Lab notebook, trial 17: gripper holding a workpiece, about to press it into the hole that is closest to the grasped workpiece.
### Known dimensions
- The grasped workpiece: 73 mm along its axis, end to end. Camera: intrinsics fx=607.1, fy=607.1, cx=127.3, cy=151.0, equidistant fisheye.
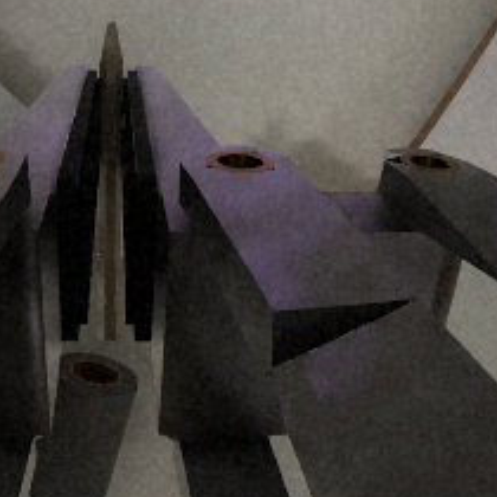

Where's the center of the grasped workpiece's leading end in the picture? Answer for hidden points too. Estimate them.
(110, 336)
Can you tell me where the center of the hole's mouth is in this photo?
(95, 372)
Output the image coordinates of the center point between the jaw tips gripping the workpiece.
(111, 116)
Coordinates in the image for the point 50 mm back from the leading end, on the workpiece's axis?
(110, 126)
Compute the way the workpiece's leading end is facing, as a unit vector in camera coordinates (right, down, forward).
[-0.01, 0.99, 0.11]
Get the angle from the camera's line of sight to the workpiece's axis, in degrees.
66 degrees
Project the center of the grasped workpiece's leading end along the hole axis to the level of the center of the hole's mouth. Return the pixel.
(100, 374)
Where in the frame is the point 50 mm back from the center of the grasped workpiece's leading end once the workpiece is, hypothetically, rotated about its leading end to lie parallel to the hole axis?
(161, 132)
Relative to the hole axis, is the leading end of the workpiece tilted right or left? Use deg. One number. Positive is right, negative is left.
+13
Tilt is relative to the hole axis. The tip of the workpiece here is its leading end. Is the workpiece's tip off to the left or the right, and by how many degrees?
The right, 13°
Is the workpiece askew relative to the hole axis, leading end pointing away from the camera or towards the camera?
away
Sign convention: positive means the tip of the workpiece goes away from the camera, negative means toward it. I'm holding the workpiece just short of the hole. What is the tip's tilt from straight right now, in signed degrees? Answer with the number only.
2
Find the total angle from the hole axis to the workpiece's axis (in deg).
13 degrees
